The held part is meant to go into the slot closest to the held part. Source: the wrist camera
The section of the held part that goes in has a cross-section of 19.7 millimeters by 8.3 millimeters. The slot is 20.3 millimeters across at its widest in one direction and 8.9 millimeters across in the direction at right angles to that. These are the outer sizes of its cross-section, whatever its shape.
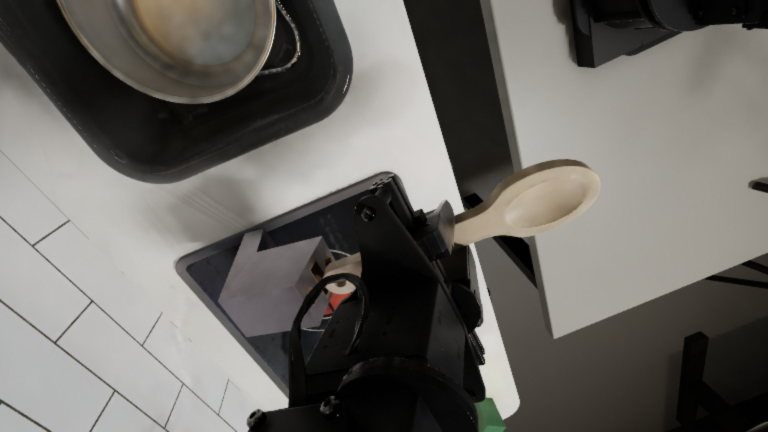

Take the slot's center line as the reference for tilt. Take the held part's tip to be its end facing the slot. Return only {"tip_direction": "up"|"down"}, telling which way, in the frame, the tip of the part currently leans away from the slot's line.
{"tip_direction": "down"}

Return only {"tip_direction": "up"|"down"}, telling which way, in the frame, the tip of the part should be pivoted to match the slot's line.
{"tip_direction": "up"}

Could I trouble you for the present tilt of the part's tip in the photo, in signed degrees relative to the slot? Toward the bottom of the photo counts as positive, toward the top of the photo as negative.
+8.9°

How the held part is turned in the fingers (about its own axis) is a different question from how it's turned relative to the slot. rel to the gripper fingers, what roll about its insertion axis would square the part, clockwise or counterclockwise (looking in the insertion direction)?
clockwise

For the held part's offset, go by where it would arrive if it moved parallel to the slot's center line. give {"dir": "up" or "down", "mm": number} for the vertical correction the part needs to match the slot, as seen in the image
{"dir": "up", "mm": 3.4}

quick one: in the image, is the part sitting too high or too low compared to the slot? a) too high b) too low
b
